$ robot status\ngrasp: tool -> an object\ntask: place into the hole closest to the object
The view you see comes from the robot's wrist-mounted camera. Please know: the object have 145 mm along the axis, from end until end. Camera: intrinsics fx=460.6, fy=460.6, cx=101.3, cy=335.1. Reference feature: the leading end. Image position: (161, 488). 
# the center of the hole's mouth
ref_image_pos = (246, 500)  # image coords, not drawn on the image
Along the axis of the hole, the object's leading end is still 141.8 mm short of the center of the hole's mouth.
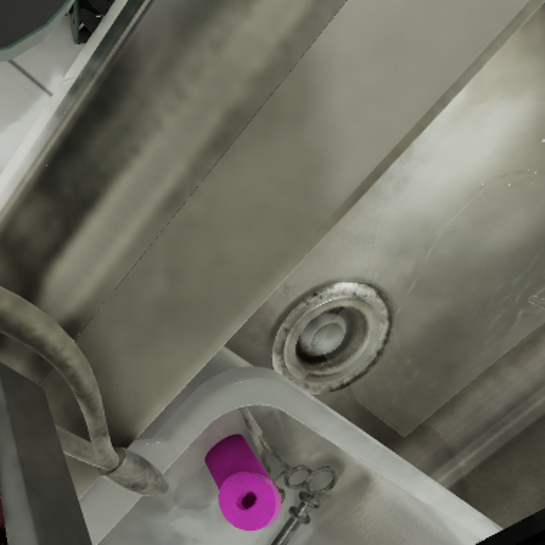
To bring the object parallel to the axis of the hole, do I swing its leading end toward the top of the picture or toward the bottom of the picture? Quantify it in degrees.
14 degrees up

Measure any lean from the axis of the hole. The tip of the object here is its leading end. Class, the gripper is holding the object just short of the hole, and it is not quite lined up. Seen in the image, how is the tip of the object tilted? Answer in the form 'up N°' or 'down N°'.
down 14°

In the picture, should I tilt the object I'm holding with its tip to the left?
Yes

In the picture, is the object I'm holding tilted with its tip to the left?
No

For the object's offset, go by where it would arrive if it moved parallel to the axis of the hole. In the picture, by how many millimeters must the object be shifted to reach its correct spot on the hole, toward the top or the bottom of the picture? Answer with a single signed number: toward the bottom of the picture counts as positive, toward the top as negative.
+6.0 mm

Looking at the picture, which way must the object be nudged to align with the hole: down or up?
Down

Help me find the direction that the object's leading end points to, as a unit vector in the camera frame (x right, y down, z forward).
[0.58, 0.49, 0.65]

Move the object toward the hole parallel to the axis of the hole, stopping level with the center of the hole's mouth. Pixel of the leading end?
(244, 490)

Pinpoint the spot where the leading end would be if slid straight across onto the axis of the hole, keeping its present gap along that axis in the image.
(163, 505)
